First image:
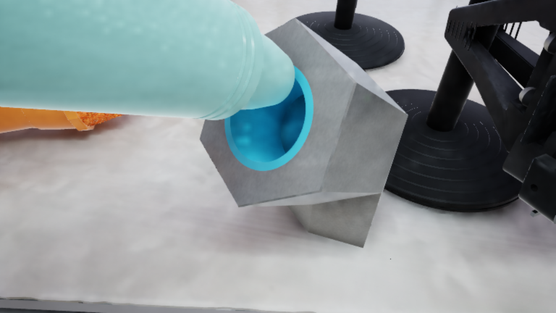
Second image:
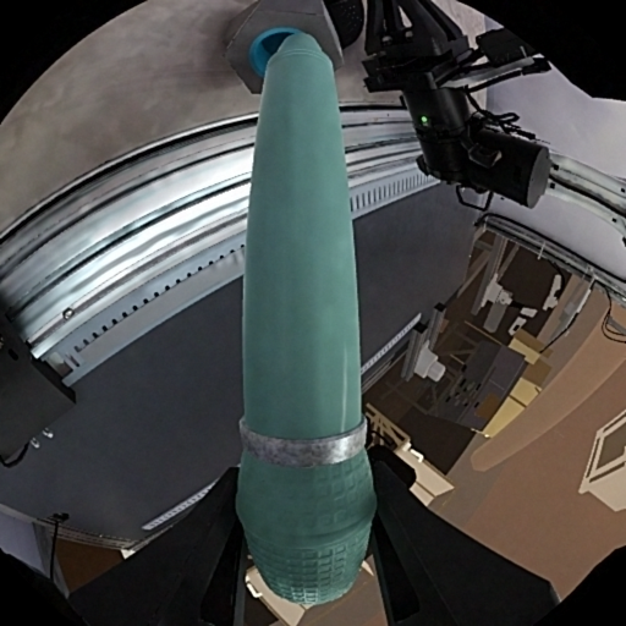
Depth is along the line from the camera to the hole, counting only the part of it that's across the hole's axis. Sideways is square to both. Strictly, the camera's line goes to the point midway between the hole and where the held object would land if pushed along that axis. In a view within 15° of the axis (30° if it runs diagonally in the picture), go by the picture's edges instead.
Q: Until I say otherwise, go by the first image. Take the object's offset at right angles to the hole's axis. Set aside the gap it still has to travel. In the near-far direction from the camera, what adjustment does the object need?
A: Move it farther from the camera.
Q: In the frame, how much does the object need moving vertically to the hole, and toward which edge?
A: 12.0 mm, toward the bottom edge
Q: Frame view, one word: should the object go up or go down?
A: down
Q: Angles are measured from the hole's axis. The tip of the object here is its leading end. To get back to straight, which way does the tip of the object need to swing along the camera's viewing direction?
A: Toward the camera
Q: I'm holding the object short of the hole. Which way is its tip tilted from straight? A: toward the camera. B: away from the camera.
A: B
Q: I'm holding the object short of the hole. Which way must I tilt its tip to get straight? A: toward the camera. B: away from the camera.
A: A
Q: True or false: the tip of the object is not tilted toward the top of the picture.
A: False
